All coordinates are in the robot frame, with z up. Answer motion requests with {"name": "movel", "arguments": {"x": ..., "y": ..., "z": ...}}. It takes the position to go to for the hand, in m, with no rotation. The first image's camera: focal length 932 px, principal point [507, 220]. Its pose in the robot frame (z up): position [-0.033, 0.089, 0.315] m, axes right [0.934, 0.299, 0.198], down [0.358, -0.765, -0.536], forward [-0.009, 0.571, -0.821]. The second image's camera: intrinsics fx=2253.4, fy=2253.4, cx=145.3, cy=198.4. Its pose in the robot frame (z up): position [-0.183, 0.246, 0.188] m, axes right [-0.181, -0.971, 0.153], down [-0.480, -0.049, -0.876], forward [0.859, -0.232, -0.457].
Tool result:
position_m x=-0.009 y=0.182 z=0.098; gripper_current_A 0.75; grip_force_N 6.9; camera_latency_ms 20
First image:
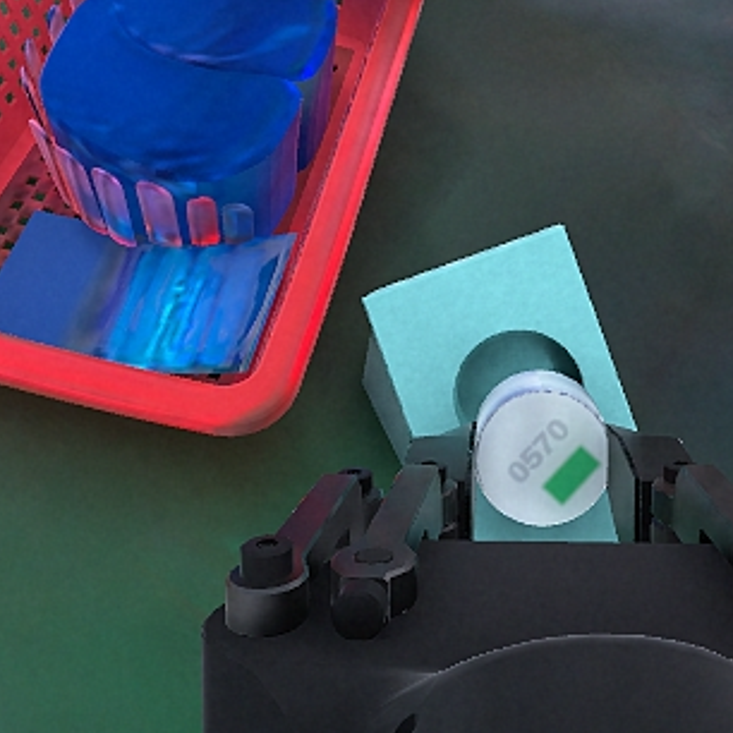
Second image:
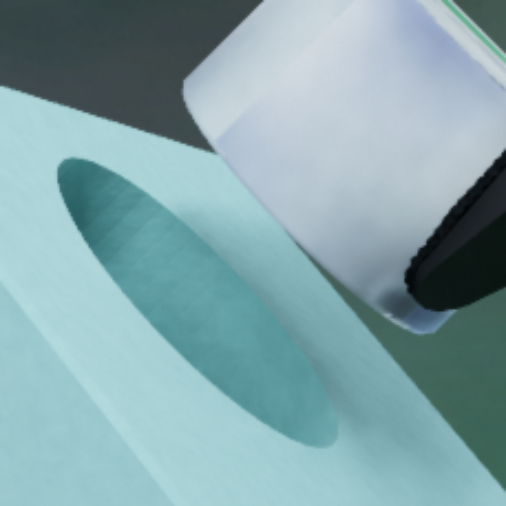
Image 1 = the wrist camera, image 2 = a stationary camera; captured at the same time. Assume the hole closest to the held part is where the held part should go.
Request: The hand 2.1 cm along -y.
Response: {"name": "movel", "arguments": {"x": -0.009, "y": 0.161, "z": 0.098}}
